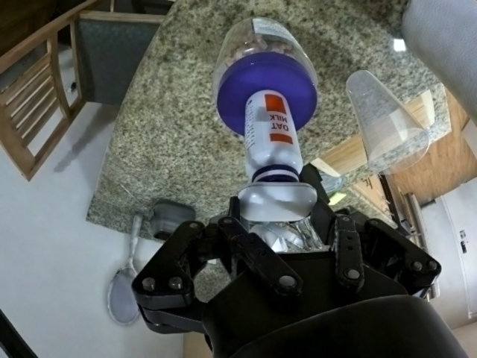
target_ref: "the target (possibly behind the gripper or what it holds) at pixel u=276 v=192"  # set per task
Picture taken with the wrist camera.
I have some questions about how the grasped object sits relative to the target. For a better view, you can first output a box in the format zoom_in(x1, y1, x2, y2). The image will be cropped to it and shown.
zoom_in(220, 150, 330, 260)
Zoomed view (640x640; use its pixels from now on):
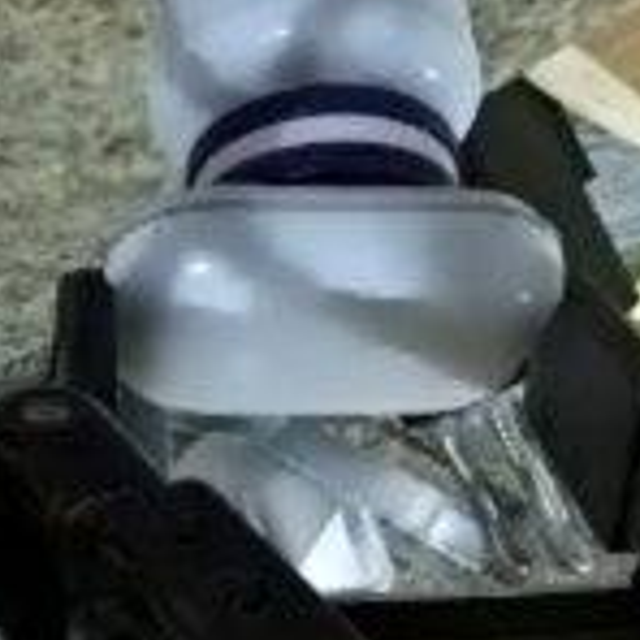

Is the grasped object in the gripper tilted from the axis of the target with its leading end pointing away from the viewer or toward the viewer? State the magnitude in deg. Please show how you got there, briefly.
Leading end at [324, 247]
10 mm back along its center line: [329, 313]
If it were straight, that would be at [330, 313]
The difference has a component of 0.4 px toward the viewer
At about 3.32 px/mm, that's 0.4 / 3.32 = 0.1 mm
Its rear end leans asin(0.1 / 10) = 1° that way, so its leading end points away from the viewer
Final answer: Away, 1 deg

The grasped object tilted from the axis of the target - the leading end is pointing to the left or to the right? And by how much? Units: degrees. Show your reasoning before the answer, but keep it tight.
Leading end at [324, 247]
10 mm back along its center line: [329, 313]
If it were straight, that would be at [330, 313]
The difference has a component of 1.4 px to the left
At about 7.56 px/mm, that's 1.4 / 7.56 = 0.2 mm
Its rear end leans asin(0.2 / 10) = 1° that way, so its leading end points to the right
Final answer: Right, 1 deg

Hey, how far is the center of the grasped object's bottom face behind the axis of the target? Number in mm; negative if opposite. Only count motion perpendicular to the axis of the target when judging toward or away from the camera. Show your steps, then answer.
Leading end at [324, 247], target at [328, 247]
Gap along the axis ≈ 1.3 mm
Pushed straight on, it lands at [324, 239]
Its miss has a component of 8.7 px toward the viewer
Scale that way ≈ 3.55 px/mm
Offset = 8.7 / 3.55 = 2.5 mm
Final answer: -2.5
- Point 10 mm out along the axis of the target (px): [334, 312]
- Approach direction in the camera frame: [0.00, -0.84, 0.54]
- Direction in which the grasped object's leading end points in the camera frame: [0.02, -0.83, 0.55]
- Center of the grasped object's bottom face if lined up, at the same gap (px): [328, 256]
